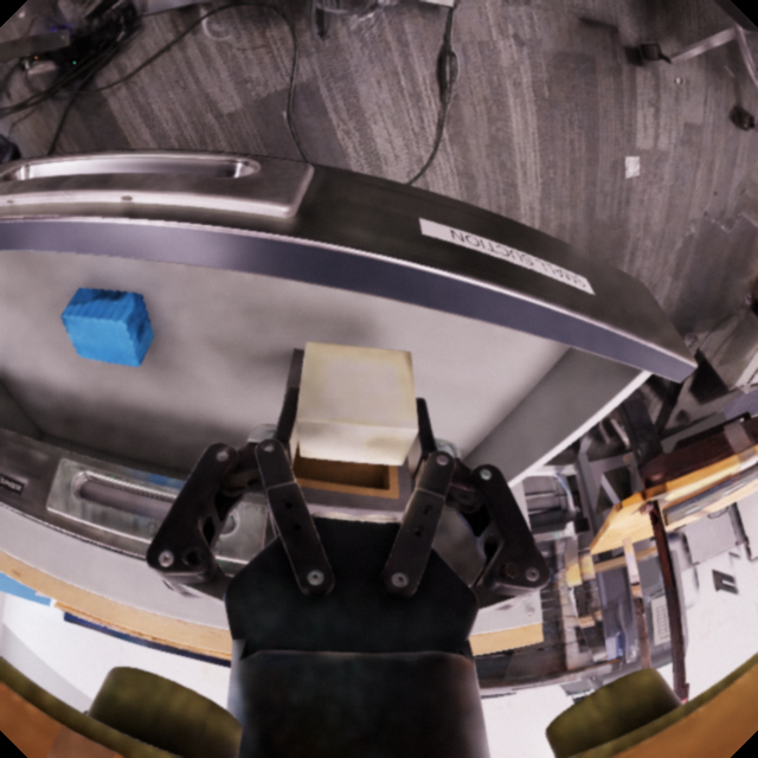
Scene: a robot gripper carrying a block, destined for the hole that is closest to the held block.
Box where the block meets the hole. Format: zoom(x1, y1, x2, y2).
zoom(260, 370, 430, 540)
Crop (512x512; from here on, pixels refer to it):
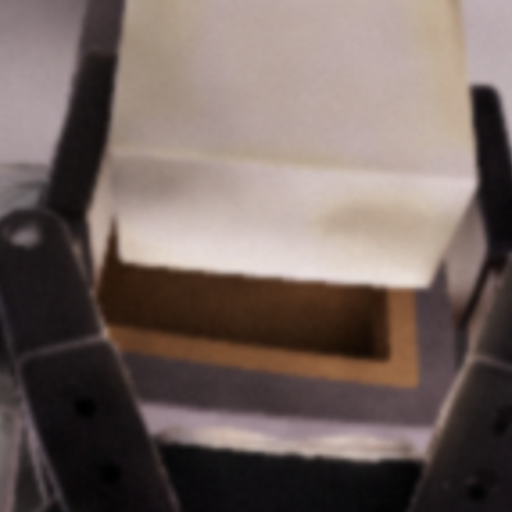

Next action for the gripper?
Swing the block's tail end 6° right and 5° away from the camera, pivoting on its leading end. Move the block 2.5 mm towards the camera. Then slide it straight in.

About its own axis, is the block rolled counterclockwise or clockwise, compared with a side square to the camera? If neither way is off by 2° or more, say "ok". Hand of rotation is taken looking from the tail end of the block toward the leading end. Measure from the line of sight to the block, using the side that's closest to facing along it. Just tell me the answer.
counterclockwise

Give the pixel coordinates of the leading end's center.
(277, 164)

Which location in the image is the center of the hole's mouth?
(249, 232)

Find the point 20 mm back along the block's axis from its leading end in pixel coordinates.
(288, 107)

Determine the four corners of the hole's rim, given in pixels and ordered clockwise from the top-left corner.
(120, 108), (386, 148), (389, 362), (90, 326)

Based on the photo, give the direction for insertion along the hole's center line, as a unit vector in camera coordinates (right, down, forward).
[-0.27, 0.60, 0.75]

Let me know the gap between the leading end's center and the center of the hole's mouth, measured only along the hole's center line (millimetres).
23.1

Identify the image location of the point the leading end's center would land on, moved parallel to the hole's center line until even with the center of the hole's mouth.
(253, 222)

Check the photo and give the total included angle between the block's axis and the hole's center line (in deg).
7
